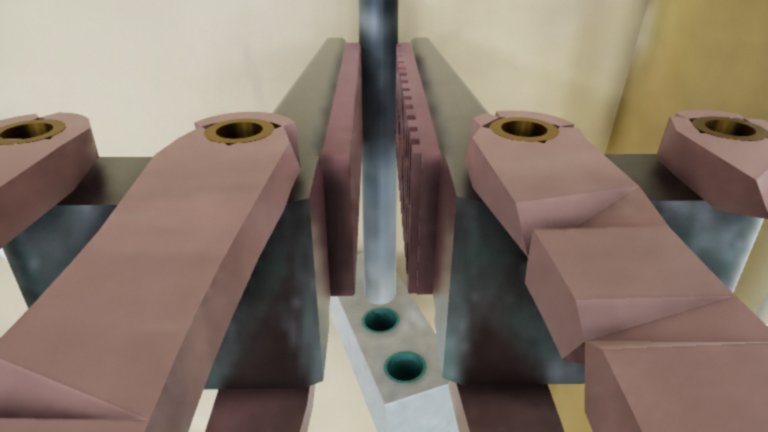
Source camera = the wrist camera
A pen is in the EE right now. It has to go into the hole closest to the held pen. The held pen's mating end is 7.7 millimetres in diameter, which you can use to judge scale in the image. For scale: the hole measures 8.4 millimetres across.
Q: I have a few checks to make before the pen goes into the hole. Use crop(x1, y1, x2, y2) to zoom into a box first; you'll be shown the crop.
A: crop(240, 160, 480, 400)
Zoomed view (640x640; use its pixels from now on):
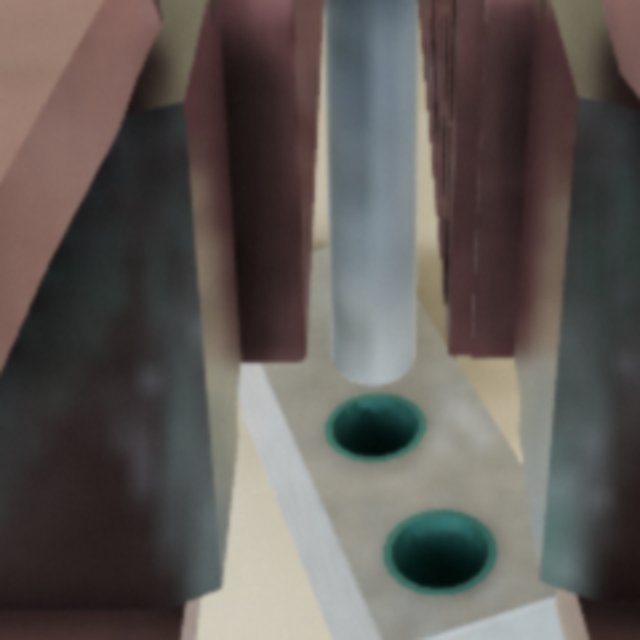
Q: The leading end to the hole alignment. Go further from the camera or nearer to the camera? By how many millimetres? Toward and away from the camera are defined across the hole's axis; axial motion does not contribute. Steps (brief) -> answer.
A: Leading end at (373, 365), hole at (375, 426)
Gap along the axis ≈ 10.1 mm
Pushed straight in, it lands at (380, 448)
Its miss has a component of 22.2 px nearer to the camera
Scale that way ≈ 7.02 px/mm
Offset = 22.2 / 7.02 = 3.2 mm
Final answer: 3.2 mm further
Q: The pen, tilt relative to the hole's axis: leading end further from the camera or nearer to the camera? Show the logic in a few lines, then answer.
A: If it were straight, the pen would be seen about 51° from end-on
It's seen about 56° from end-on
Its back end leans 56 - 51 = 5° further from the camera, so its leading end points nearer to the camera
Final answer: nearer
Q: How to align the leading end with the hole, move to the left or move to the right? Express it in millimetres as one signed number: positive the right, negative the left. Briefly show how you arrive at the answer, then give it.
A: Leading end at (373, 365), hole at (375, 426)
Gap along the axis ≈ 10.1 mm
Pushed straight in, it lands at (380, 448)
Its miss has a component of 3.4 px to the right
Scale that way ≈ 10.33 px/mm
Offset = 3.4 / 10.33 = 0.3 mm
Final answer: -0.3
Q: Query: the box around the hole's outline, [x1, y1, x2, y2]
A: [332, 398, 418, 456]
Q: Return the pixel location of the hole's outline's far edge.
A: (372, 398)
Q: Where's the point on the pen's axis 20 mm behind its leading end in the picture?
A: (372, 172)
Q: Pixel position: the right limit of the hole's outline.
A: (418, 422)
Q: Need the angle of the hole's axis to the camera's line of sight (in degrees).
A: 49
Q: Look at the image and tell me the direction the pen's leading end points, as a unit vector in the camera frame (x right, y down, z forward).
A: [0.00, 0.90, 0.43]
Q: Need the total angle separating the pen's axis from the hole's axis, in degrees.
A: 6
